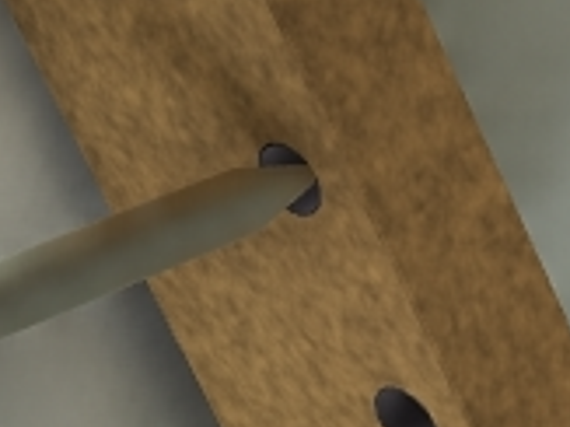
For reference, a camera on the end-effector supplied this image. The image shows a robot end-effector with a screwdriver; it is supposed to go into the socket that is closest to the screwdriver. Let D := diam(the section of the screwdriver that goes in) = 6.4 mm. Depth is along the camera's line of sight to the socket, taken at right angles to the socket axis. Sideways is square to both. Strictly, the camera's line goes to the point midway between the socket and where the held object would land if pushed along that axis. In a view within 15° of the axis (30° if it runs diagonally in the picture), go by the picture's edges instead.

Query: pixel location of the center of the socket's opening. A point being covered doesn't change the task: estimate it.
[289, 179]
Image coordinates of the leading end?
[308, 174]
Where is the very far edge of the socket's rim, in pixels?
[271, 192]
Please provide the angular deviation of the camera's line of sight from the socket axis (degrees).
54°
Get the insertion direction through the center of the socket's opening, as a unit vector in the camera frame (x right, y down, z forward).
[0.70, -0.48, 0.53]
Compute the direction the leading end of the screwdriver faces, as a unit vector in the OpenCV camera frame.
[0.79, -0.31, 0.52]
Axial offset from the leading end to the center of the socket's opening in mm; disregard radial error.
1 mm
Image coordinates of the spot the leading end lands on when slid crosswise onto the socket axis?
[280, 185]
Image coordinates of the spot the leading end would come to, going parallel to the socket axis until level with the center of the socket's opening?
[316, 168]
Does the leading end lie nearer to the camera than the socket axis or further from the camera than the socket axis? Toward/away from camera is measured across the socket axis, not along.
Nearer
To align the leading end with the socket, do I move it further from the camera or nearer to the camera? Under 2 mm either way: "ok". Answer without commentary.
Further
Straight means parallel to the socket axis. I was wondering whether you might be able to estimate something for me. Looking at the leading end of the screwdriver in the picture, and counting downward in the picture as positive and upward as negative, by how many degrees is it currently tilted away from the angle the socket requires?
+11°
